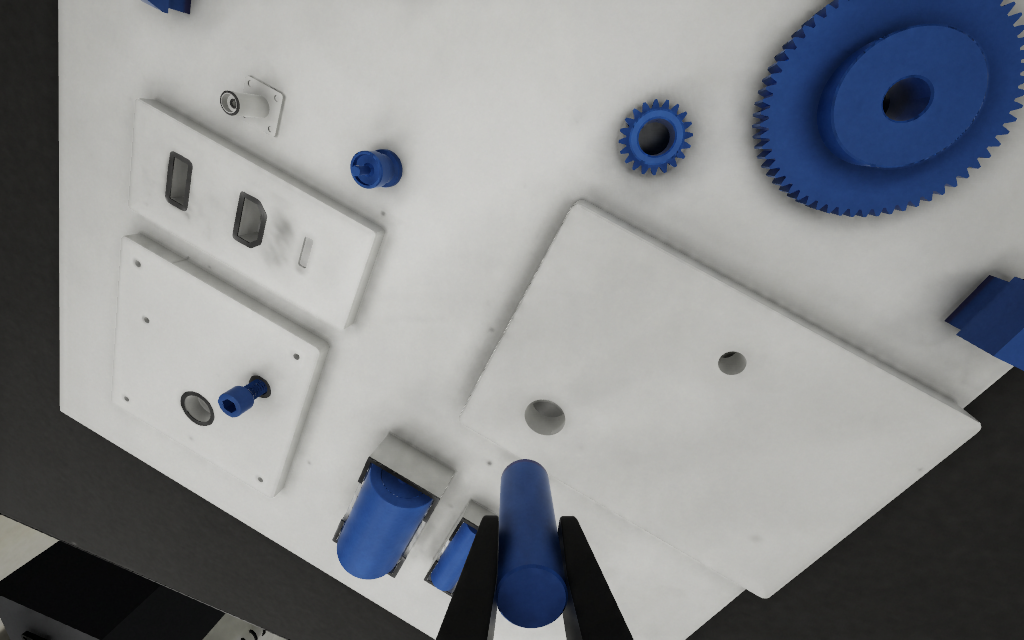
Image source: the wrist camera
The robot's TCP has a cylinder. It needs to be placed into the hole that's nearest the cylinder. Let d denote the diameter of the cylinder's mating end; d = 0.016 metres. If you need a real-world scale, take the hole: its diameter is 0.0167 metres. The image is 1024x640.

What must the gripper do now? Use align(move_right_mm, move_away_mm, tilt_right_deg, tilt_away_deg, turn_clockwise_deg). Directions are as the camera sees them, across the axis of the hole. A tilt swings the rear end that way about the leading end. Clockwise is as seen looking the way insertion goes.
align(-0.2, 0.1, -11, 16, 0)
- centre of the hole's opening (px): [544, 417]
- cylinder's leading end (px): [524, 480]
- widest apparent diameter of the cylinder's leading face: 48 px
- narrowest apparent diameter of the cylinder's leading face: 44 px
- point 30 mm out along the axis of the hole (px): [529, 464]
